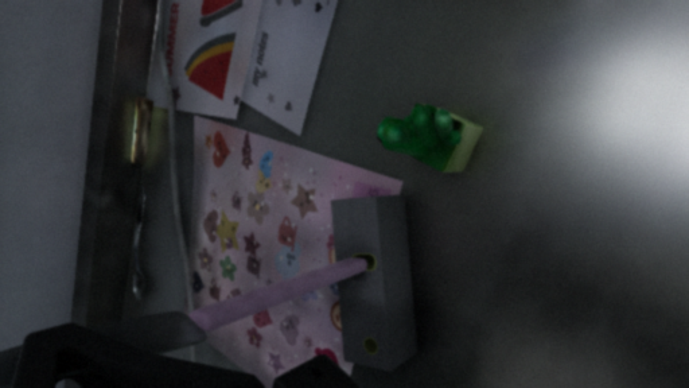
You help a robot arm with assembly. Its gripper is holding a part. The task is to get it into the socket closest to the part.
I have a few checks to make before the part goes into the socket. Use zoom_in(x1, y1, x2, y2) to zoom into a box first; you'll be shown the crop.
zoom_in(280, 180, 420, 320)
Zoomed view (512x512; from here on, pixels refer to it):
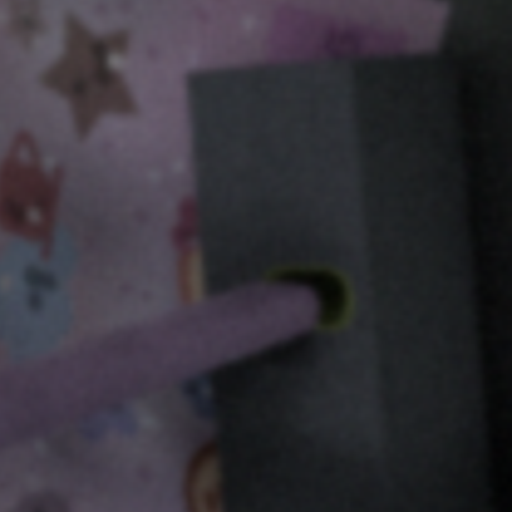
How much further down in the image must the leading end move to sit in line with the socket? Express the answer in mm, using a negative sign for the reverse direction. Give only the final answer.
0
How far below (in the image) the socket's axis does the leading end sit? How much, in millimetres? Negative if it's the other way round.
0
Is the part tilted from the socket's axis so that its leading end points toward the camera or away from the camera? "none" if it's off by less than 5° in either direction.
none
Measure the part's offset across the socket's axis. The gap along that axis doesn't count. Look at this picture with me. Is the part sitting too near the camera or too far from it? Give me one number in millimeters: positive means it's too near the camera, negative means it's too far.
-2 mm
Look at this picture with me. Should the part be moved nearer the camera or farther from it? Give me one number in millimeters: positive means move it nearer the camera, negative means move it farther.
+2 mm
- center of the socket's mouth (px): (306, 297)
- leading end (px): (290, 303)
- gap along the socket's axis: 2 mm
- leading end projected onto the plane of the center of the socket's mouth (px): (297, 301)
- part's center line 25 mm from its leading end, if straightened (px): (193, 332)
